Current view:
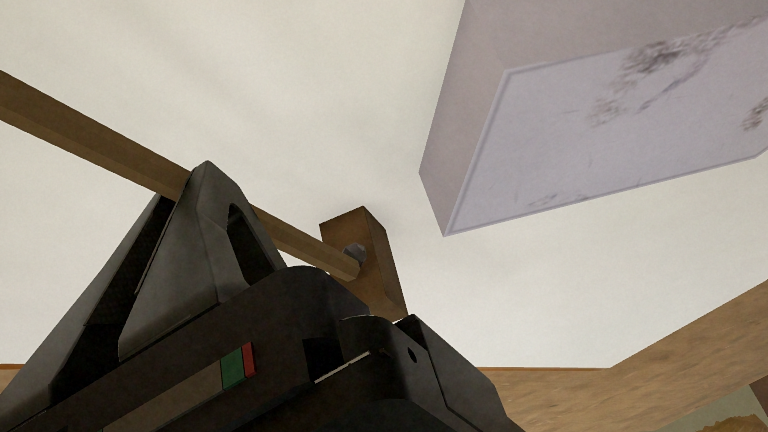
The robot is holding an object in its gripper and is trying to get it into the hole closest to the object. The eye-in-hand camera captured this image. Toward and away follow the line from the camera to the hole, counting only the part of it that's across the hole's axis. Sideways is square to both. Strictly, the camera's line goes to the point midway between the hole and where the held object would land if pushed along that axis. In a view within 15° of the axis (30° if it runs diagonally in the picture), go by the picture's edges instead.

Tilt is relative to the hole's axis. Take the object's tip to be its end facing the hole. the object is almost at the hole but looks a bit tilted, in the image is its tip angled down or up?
its tip is angled up.

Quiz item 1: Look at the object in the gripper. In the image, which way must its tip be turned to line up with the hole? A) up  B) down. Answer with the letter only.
B

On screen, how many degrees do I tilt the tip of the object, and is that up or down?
7°, down

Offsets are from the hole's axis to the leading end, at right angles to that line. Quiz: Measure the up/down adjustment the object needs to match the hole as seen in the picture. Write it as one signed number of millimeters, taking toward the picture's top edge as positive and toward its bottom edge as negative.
+5 mm

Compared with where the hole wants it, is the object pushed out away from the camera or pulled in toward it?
Pulled in
